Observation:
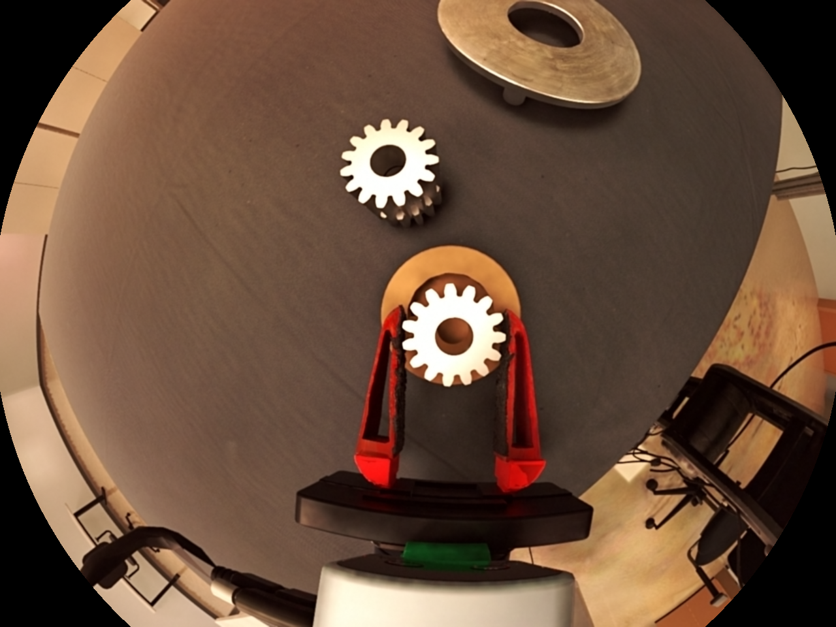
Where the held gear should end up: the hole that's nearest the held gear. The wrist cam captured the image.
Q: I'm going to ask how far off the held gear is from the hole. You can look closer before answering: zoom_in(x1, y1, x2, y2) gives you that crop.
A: zoom_in(370, 240, 580, 450)
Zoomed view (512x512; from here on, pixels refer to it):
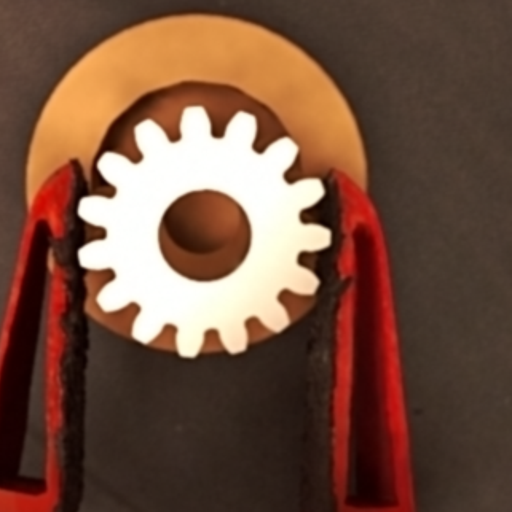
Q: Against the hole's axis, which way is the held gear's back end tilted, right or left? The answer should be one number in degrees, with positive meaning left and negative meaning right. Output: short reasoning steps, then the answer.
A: Leading end at [201, 216]
20 mm back along its center line: [203, 231]
If it were straight, that would be at [203, 235]
The difference has a component of 0.5 px right
At about 5.88 px/mm, that's 0.5 / 5.88 = 0.1 mm
Its back end leans asin(0.1 / 20) = 0° that way
Answer: 0
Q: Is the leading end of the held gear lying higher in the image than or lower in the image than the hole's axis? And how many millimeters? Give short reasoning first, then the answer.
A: Leading end at [201, 216], hole at [197, 189]
Gap along the axis ≈ 6.9 mm
Pushed straight in, it lands at [200, 210]
Its miss has a component of 21.7 px toward the bottom of the picture
Scale that way ≈ 4.78 px/mm
Offset = 21.7 / 4.78 = 4.5 mm
Answer: lower, 4.5 mm
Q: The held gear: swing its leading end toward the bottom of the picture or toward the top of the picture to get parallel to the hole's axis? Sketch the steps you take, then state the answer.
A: Leading end at [201, 216]
20 mm back along its center line: [203, 231]
If it were straight, that would be at [203, 235]
The difference has a component of 4.4 px toward the top of the picture
At about 5.77 px/mm, that's 4.4 / 5.77 = 0.8 mm
Its back end leans asin(0.8 / 20) = 2° that way, so its leading end points toward the bottom of the picture
Answer: up
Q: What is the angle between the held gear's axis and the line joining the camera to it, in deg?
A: 7°
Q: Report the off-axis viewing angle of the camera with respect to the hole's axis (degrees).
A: 7°
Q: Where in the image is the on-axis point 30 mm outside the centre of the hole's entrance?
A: [199, 212]
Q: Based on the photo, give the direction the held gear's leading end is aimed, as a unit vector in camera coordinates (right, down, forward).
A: [0.10, -0.08, 0.99]
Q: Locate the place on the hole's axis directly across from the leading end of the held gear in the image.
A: [197, 193]
